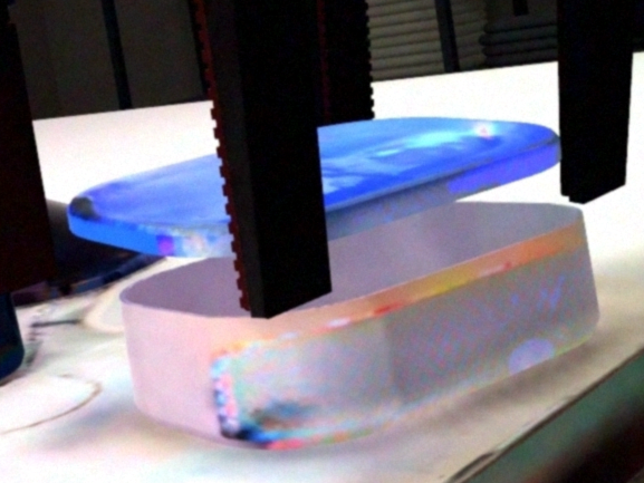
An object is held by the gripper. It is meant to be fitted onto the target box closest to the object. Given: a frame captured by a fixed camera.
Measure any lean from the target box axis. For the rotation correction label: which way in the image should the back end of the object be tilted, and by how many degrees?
Left, 2°
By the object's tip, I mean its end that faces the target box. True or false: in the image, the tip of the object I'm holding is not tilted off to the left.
False
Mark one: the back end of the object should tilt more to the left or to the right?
left
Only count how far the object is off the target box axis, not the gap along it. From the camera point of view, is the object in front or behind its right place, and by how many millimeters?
In front, 5.0 mm
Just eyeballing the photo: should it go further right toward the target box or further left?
It should go further right.
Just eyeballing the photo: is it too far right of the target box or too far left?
It's too far left.
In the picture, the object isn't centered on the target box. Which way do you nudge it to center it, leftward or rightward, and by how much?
Rightward, 6.8 mm
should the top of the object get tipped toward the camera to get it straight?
no
